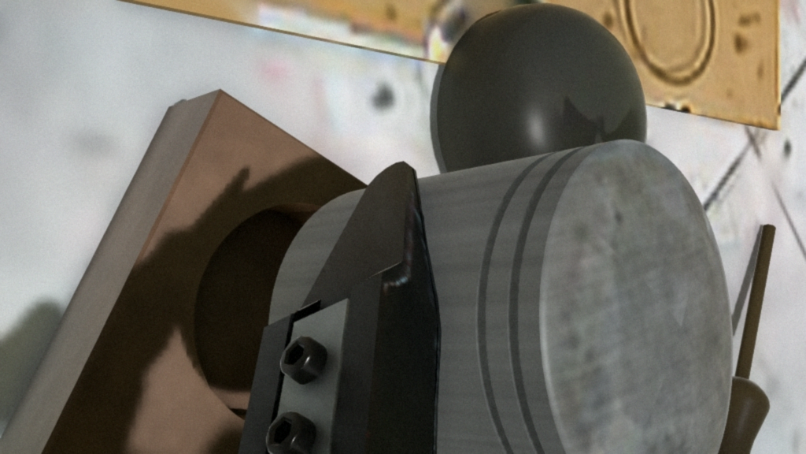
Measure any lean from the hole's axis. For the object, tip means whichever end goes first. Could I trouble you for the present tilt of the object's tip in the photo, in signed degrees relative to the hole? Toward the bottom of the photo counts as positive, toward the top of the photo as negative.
+6°

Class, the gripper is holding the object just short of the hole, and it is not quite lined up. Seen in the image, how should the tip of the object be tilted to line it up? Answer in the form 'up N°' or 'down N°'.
up 6°

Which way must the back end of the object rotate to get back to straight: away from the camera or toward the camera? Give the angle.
Toward the camera, 8°

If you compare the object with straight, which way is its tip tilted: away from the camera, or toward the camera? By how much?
Toward the camera, 8 degrees

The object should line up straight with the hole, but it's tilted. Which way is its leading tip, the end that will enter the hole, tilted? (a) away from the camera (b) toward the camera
b

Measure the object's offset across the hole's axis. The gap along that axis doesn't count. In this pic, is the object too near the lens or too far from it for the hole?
Too near
